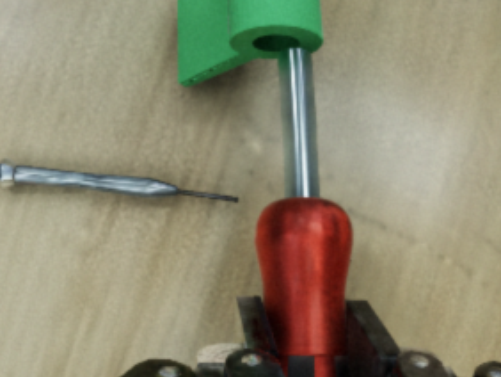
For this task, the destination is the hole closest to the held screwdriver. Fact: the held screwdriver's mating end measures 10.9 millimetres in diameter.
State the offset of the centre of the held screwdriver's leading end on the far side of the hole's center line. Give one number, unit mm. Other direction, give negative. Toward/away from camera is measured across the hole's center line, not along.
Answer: 6.3
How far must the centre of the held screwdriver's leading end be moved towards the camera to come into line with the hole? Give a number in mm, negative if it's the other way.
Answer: 6.3
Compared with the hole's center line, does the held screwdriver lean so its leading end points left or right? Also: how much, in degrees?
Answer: 1° left
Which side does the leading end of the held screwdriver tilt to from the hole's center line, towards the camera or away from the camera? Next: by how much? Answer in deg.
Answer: 7° away
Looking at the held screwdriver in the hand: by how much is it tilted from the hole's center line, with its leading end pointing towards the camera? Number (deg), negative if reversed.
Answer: -7
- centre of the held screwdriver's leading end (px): (294, 55)
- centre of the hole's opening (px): (276, 43)
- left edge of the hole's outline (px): (252, 44)
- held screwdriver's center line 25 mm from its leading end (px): (299, 127)
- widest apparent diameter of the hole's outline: 48 px
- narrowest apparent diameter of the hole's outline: 17 px
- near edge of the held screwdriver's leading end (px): (294, 47)
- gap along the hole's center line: 1.6 mm
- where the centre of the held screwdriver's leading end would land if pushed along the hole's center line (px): (294, 50)
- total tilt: 7°
